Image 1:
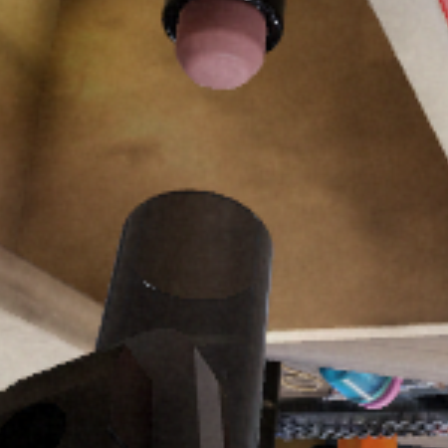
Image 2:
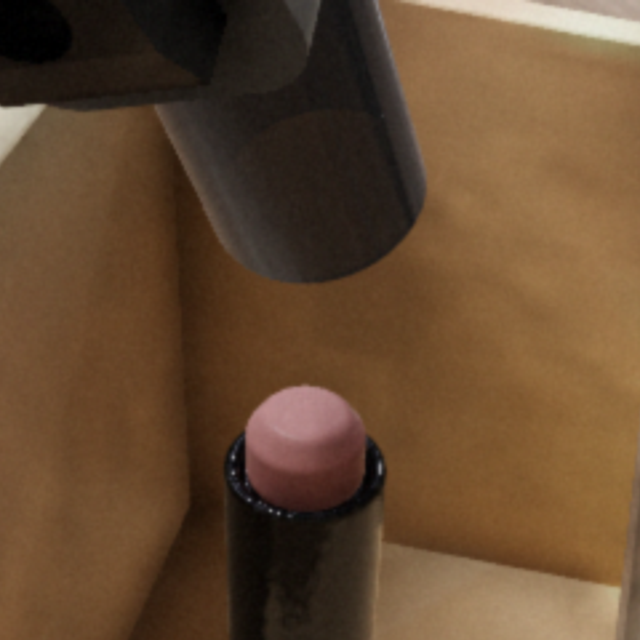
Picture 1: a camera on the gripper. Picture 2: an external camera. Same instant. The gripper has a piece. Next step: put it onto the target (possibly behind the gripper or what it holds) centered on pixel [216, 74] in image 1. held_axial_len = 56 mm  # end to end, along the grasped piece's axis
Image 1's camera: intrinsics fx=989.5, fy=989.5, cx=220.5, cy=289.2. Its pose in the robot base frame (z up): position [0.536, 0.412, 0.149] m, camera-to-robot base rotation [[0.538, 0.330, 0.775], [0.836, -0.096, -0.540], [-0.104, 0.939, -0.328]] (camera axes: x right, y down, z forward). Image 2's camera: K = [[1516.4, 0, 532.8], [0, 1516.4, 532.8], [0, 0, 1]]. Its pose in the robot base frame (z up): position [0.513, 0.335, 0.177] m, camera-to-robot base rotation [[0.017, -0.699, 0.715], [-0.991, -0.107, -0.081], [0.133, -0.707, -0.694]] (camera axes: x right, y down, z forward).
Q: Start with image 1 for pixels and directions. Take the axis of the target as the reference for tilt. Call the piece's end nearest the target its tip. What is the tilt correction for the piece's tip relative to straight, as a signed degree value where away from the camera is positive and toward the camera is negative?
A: -25°

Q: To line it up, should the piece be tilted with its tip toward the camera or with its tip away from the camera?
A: Tilt it 25° with its tip toward the camera.

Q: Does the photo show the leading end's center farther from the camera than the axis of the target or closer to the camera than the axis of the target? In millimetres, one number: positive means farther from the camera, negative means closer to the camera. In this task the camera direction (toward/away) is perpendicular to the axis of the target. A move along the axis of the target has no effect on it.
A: 0.6

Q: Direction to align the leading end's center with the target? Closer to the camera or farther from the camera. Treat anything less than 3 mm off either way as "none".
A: none

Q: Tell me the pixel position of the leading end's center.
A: [196, 248]

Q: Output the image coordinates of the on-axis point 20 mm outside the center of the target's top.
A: [199, 217]

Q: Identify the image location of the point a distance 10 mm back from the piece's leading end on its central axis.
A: [187, 308]

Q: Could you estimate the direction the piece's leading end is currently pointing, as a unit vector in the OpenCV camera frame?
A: [0.09, -0.71, 0.69]

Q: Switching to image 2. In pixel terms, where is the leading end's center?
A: [319, 193]

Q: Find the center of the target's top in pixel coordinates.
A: [307, 410]

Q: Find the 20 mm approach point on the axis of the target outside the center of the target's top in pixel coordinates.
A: [314, 234]

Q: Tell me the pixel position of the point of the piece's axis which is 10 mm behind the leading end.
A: [288, 114]

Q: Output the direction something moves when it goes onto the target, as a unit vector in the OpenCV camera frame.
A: [-0.13, 0.71, 0.69]

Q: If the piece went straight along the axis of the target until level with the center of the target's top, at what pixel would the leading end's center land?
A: [310, 407]

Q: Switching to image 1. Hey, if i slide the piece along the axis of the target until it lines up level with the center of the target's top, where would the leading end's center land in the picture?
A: [217, 76]
